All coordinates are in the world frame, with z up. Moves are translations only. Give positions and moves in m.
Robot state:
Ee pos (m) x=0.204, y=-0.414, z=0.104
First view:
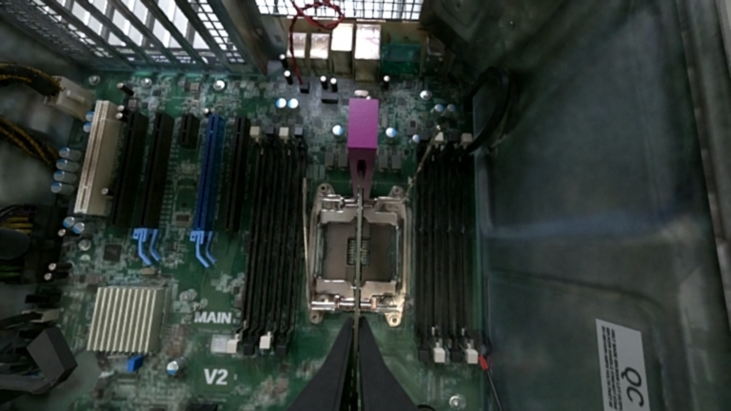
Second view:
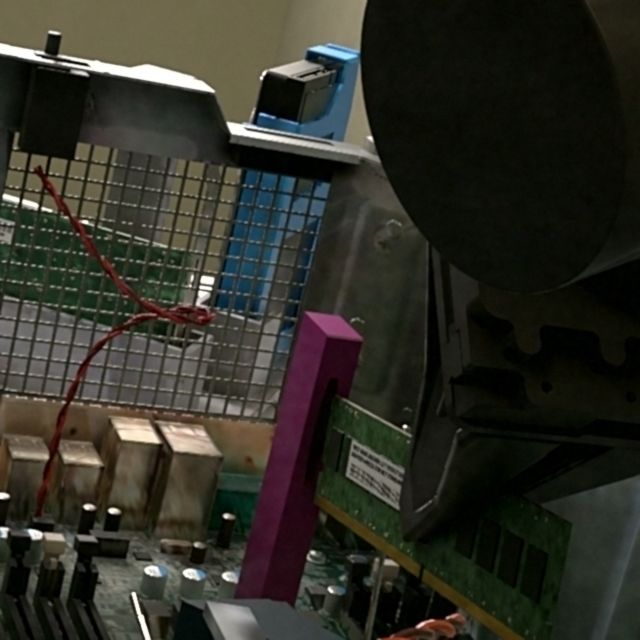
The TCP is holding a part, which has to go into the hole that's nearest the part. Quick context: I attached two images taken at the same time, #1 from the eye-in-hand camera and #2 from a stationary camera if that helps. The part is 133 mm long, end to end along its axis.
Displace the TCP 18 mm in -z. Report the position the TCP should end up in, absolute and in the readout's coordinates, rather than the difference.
x=0.204, y=-0.414, z=0.086
